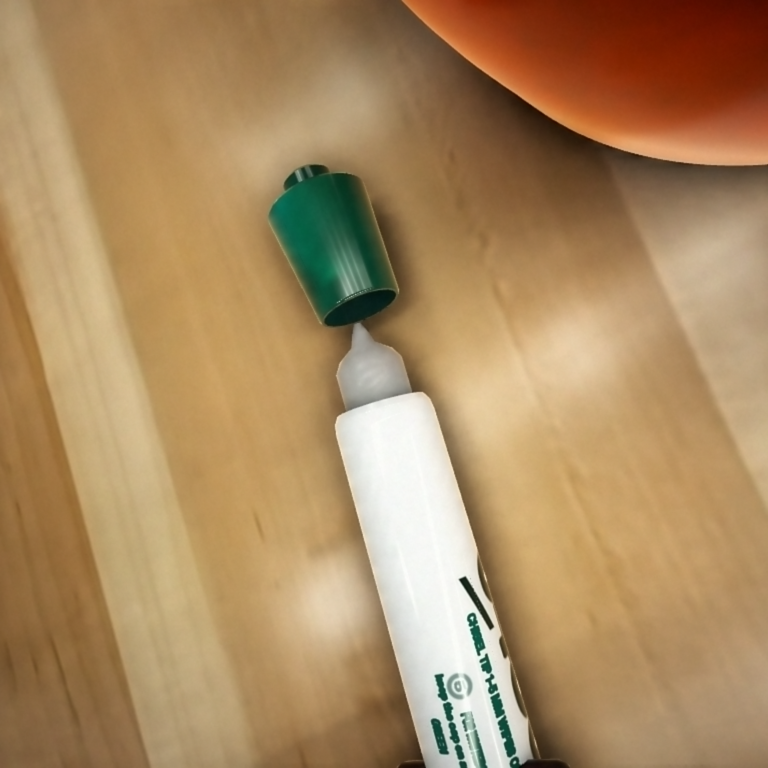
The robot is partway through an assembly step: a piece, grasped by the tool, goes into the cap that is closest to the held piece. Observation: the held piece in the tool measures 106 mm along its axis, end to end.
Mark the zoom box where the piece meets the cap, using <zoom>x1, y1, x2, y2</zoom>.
<zoom>210, 210, 590, 590</zoom>
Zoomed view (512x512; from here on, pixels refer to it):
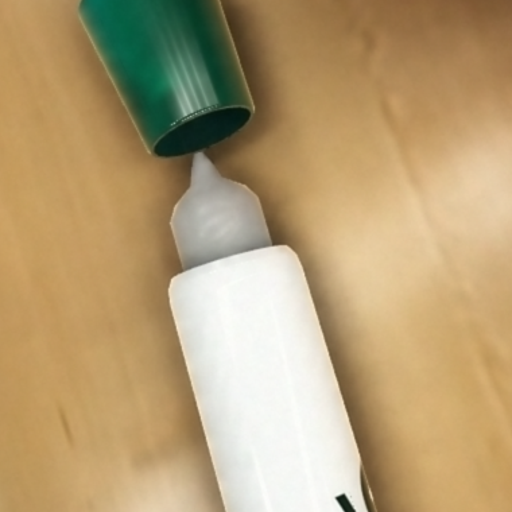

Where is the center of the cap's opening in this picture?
(202, 132)

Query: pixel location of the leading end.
(198, 153)

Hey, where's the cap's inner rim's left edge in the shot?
(154, 153)

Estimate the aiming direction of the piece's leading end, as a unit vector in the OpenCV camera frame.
[-0.28, -0.95, 0.14]

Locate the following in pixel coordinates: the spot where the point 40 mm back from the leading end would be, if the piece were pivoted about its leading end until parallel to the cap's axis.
(320, 447)

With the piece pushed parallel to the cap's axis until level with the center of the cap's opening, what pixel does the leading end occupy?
(189, 132)

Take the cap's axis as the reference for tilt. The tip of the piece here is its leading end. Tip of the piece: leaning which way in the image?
Right

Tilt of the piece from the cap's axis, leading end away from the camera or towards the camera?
towards

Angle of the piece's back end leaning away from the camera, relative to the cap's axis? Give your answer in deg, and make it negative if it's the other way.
2.1
